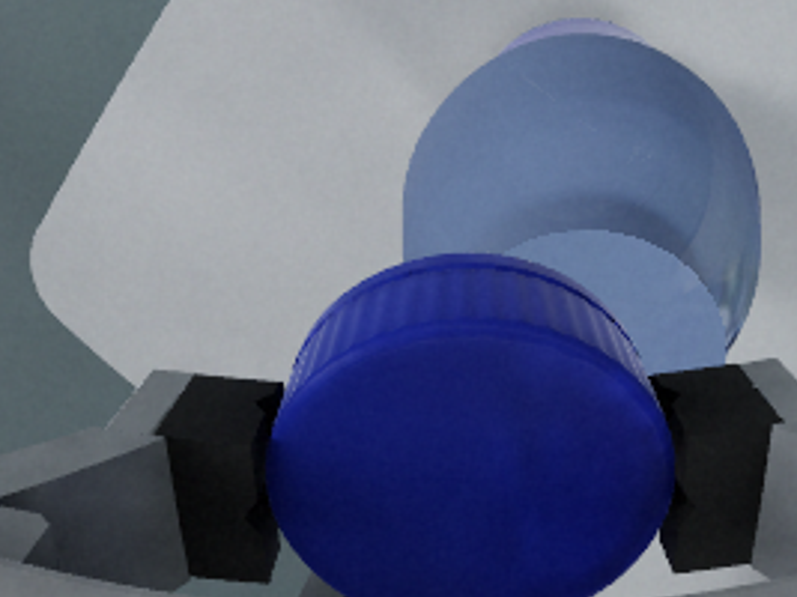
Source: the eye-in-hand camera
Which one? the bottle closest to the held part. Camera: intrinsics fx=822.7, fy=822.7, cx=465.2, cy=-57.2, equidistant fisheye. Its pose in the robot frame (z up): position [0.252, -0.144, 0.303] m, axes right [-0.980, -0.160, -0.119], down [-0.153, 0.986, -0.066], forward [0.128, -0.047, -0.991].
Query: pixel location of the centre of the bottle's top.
(587, 360)
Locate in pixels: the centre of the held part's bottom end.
(467, 411)
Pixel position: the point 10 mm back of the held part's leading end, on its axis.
(468, 457)
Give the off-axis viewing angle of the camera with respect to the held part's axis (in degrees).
30
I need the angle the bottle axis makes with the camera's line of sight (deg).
25
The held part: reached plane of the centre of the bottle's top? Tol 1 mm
No
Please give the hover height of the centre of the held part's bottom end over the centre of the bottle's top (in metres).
0.009
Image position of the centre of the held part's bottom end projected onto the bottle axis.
(588, 393)
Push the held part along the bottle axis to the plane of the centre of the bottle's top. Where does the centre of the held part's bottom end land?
(475, 378)
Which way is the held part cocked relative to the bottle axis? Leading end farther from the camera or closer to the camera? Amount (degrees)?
1° closer
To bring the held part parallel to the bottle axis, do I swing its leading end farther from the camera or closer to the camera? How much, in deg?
1° farther
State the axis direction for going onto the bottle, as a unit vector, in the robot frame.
[0.00, 0.00, -1.00]
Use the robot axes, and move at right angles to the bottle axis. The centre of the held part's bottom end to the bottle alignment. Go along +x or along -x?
-x
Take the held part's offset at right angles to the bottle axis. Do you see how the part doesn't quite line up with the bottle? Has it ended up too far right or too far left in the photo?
It's ended up too far left.
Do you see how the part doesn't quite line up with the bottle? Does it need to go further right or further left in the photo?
It needs to go further right.
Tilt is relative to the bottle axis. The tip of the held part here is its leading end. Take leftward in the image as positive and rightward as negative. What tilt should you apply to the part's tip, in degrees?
-8°
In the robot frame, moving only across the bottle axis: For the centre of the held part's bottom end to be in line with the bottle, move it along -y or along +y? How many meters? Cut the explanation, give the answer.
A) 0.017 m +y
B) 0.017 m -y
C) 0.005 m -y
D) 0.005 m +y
C
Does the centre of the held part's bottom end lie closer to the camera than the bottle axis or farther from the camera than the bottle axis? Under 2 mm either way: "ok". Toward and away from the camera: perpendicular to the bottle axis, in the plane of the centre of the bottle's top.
Farther
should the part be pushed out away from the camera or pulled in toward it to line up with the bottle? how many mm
pulled in toward the camera, 4 mm
